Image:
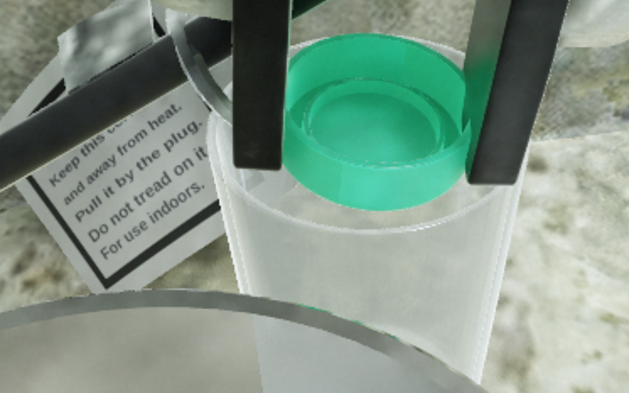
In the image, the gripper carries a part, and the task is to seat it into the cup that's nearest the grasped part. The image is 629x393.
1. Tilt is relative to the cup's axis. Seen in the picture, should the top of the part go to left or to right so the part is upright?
left
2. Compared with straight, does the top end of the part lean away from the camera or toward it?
toward
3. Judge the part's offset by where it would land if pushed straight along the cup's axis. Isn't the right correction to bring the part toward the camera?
No
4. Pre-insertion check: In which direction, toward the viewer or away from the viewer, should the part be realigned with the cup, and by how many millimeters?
Away from the viewer, 11 mm
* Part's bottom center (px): (372, 142)
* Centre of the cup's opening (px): (369, 122)
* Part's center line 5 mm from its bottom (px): (375, 117)
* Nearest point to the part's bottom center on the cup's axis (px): (369, 99)
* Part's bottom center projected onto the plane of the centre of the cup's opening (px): (372, 165)
